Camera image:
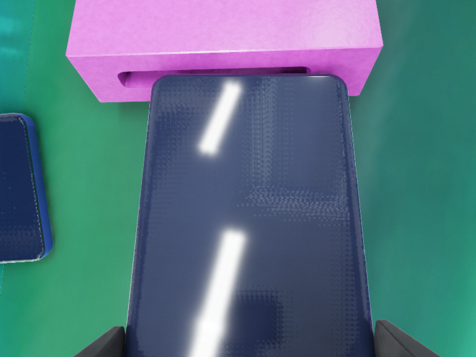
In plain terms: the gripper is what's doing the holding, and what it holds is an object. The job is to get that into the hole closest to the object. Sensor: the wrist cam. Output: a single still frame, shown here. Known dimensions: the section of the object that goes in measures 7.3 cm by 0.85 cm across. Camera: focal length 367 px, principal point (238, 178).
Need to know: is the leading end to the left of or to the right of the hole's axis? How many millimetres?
right, 13 mm
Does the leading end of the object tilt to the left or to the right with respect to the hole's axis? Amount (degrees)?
right, 1 deg
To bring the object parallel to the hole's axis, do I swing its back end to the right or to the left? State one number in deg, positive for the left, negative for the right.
-1
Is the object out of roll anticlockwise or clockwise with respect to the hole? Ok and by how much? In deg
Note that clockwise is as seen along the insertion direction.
clockwise, 1 deg
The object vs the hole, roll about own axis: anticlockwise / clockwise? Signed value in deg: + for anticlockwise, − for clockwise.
-1
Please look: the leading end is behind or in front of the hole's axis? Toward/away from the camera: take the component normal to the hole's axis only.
in front
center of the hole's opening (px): (214, 77)
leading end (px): (248, 77)
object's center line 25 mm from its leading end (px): (248, 137)
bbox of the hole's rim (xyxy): [118, 66, 309, 87]
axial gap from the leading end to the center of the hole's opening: 3 mm
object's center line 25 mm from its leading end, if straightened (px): (249, 136)
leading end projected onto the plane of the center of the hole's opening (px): (248, 71)
